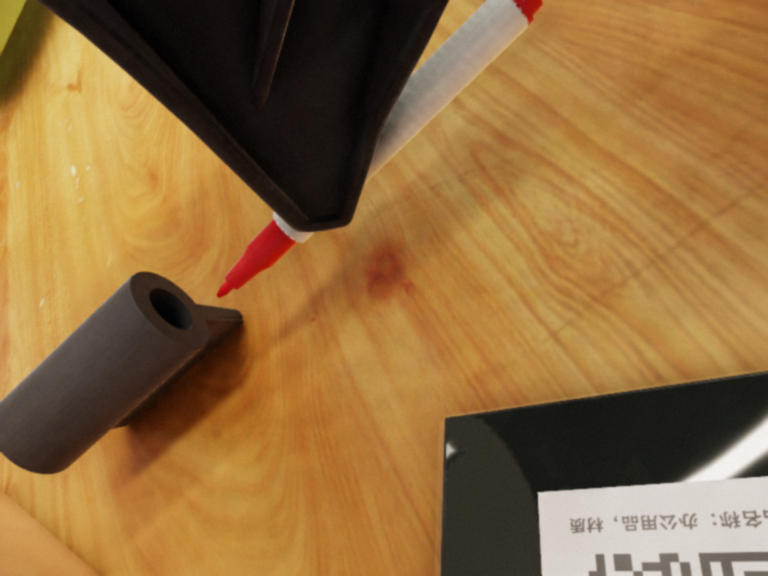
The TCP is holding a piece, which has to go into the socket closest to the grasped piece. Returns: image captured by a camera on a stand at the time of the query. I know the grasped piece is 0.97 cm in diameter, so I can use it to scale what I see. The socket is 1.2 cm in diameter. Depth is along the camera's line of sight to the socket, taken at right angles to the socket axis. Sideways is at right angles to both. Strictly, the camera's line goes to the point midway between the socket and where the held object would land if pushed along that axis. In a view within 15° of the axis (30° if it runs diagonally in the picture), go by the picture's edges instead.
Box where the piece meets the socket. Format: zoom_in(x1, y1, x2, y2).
zoom_in(130, 140, 390, 400)
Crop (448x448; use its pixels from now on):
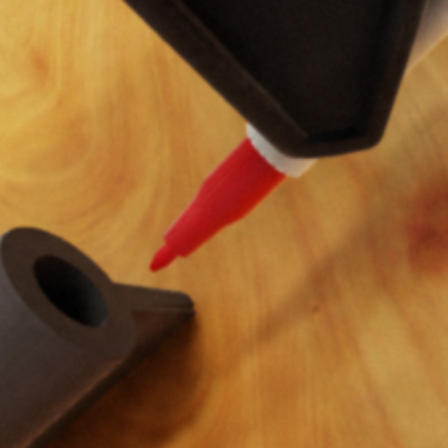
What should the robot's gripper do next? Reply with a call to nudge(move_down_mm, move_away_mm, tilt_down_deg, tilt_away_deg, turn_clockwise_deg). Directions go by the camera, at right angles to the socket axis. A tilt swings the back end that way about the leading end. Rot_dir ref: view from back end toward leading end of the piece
nudge(-5.1, -9.1, 2, 1, 0)
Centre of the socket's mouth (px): (71, 290)
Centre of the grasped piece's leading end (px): (152, 269)
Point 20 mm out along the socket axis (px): (178, 192)
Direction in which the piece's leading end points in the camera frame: [-0.72, 0.65, 0.22]
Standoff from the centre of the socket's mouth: 0.0061 m
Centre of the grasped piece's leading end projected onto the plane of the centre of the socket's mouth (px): (121, 296)
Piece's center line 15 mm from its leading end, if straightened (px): (228, 199)
